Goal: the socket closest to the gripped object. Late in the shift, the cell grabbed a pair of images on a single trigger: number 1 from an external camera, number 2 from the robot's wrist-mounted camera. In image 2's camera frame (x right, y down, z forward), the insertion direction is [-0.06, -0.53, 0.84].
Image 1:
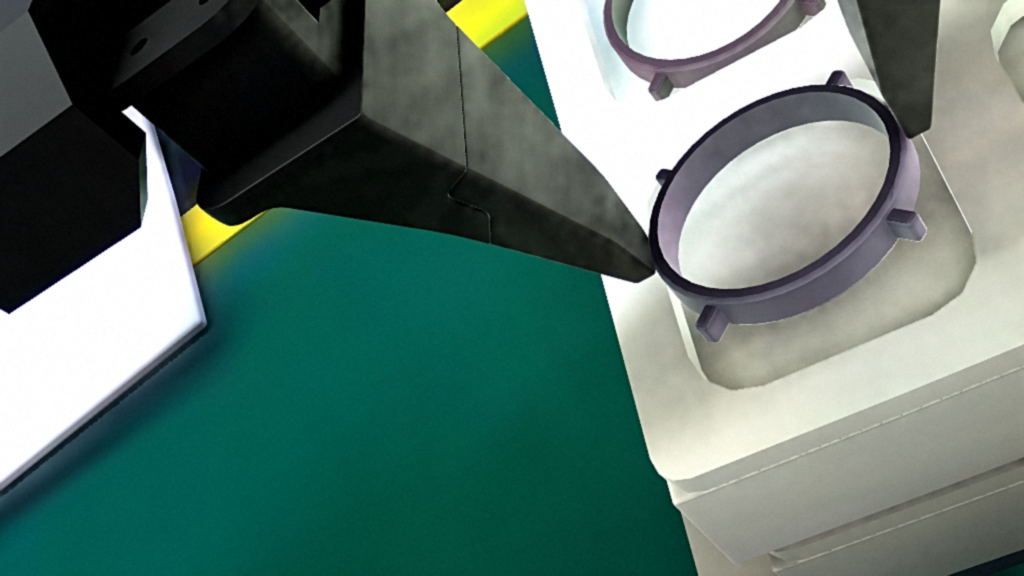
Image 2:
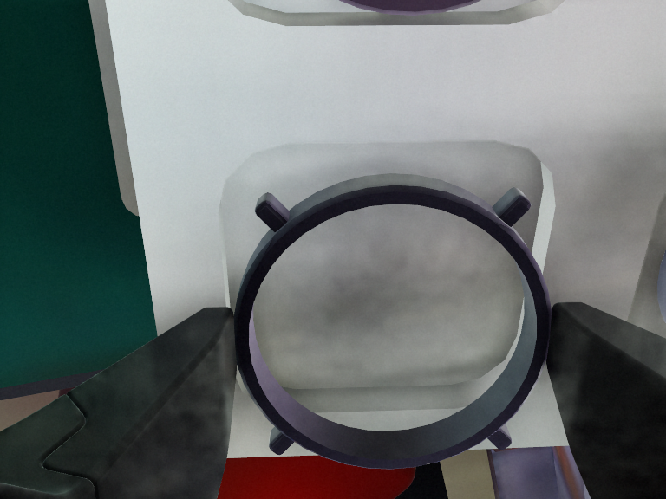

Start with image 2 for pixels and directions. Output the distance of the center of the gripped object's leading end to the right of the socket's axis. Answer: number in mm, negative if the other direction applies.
-0.2
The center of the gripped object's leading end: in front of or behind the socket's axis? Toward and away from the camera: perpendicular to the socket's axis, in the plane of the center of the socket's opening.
Behind
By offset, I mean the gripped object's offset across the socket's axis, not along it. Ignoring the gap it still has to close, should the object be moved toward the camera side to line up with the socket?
Yes
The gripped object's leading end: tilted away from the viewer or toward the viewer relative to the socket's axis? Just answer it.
Away
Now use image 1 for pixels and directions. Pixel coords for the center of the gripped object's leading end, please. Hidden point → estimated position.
(786, 214)
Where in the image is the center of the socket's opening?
(796, 227)
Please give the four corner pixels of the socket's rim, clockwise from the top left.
(634, 182), (884, 57), (1001, 286), (702, 412)
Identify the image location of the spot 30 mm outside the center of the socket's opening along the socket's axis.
(733, 131)
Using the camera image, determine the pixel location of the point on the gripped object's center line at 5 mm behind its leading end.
(774, 195)
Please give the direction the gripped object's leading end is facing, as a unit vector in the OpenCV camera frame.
[0.56, 0.58, 0.59]
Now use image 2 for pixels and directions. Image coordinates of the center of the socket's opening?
(384, 289)
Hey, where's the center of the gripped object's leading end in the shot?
(388, 317)
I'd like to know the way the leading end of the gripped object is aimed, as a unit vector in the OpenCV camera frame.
[-0.01, -0.37, 0.93]
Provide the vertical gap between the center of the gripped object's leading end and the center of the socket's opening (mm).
6.0
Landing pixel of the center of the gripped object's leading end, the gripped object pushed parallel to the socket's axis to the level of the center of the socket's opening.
(384, 294)
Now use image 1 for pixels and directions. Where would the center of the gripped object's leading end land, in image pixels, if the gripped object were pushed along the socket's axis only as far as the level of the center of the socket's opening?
(798, 231)
